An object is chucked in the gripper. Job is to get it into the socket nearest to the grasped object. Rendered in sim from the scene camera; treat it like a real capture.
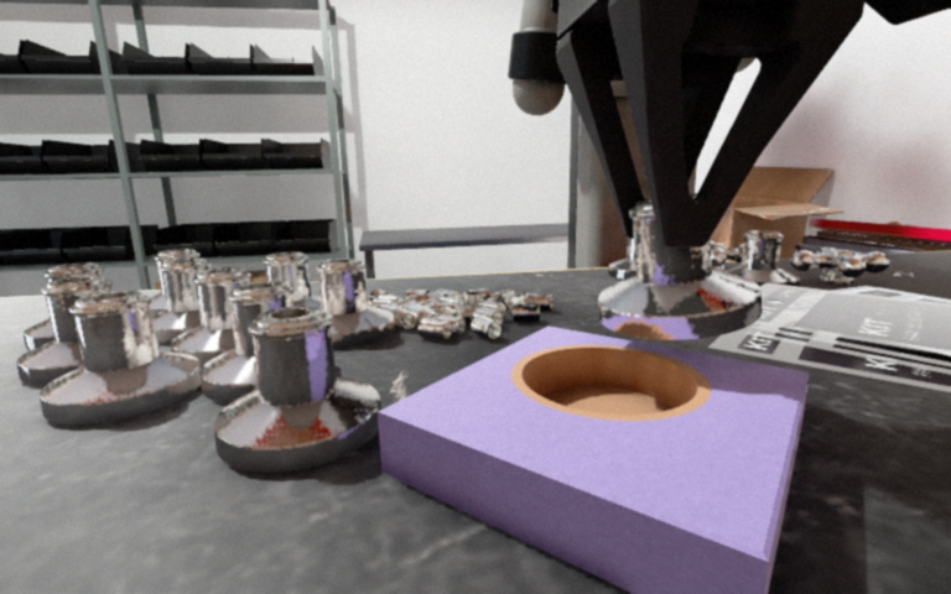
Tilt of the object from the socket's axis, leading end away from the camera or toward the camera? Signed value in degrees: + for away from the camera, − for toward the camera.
4
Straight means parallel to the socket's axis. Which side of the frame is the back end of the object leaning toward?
Left
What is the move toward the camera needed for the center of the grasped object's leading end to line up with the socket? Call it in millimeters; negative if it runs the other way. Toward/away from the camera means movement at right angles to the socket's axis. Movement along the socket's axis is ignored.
31.7
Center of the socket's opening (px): [605, 375]
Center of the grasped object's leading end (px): [675, 311]
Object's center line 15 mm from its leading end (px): [673, 273]
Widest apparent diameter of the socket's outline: 176 px
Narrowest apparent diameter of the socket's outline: 65 px
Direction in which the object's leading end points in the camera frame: [0.17, 0.95, 0.26]
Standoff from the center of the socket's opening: 15.9 mm
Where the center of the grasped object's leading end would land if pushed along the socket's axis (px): [672, 351]
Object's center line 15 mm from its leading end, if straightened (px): [678, 272]
